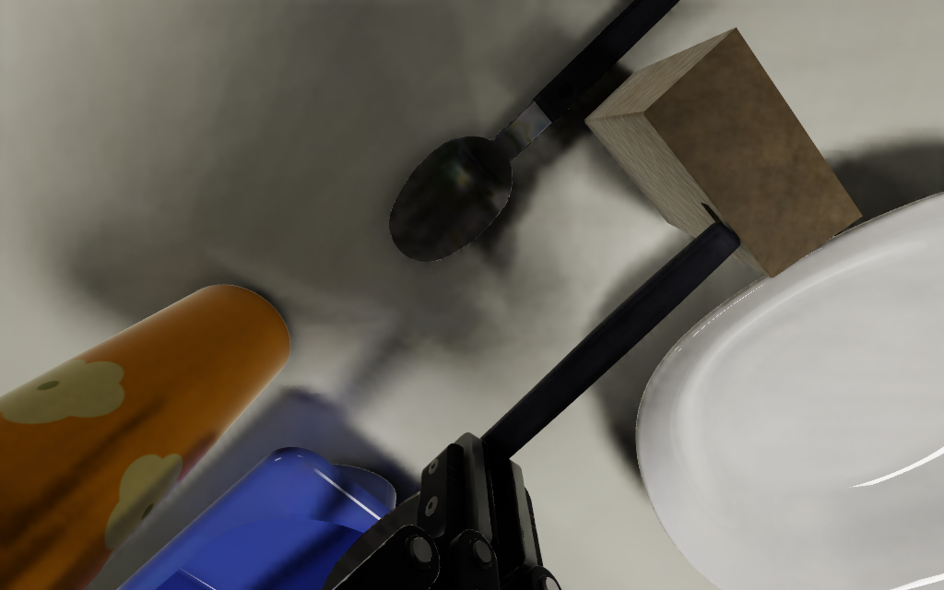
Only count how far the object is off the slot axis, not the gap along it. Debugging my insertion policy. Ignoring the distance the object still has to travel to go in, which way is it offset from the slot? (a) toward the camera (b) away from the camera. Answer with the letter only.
a
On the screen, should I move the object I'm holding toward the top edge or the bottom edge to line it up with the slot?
top
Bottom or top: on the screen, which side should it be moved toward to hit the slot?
top
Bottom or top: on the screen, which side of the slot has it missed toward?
bottom
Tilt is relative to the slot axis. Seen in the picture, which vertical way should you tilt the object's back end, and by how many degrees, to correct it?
Up, 6°
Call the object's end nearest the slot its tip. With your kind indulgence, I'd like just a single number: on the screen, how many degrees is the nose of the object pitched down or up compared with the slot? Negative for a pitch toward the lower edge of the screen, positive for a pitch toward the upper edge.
+6°
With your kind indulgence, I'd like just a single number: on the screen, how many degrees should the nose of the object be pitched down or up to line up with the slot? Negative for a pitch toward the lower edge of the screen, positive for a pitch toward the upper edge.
-6°
